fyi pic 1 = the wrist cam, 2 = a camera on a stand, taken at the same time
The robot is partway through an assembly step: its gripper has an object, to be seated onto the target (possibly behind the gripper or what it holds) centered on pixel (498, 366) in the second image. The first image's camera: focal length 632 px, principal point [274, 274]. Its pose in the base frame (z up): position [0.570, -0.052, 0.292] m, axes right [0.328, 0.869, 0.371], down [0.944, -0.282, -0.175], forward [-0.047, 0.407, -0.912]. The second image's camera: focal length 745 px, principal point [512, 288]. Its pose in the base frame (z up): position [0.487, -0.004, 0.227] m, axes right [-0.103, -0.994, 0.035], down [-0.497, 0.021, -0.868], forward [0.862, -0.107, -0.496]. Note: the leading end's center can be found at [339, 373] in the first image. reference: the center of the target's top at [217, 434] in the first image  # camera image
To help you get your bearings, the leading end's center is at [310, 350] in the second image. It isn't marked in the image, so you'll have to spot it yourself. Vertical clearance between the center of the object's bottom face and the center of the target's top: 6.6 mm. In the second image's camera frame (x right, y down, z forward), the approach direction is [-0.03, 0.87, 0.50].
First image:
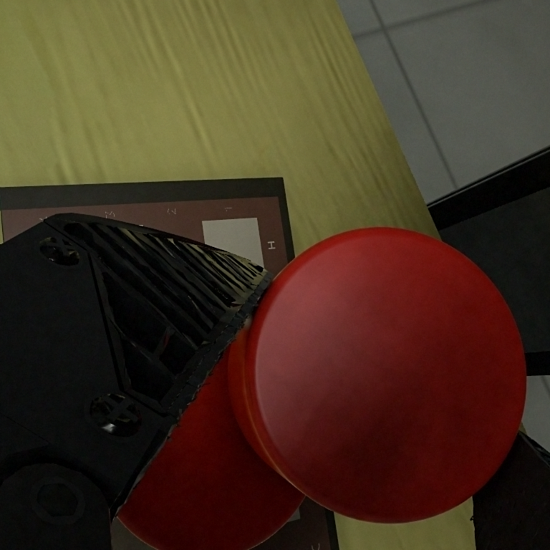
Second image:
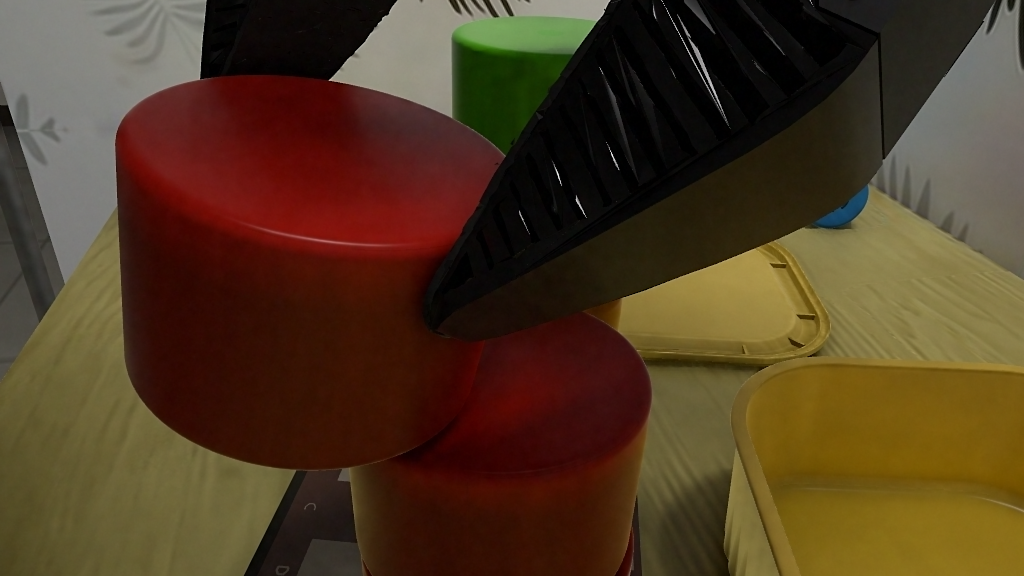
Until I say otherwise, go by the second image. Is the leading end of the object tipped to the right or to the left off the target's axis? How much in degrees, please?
Left, 11°
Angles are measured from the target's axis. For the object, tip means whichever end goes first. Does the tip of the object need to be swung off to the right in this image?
Yes.
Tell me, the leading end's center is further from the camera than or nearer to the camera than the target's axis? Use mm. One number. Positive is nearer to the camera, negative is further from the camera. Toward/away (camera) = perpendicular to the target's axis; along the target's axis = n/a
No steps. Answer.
1.7
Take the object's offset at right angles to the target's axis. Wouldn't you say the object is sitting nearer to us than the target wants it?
Yes
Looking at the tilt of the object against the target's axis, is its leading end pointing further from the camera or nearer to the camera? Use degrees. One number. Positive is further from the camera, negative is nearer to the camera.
4
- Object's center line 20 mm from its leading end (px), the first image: [365, 371]
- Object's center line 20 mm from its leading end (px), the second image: [323, 246]
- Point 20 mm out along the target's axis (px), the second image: [501, 266]
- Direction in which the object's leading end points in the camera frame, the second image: [-0.24, 0.82, 0.52]
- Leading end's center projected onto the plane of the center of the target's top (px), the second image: [314, 383]
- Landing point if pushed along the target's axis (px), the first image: [327, 374]
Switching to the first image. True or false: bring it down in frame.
True
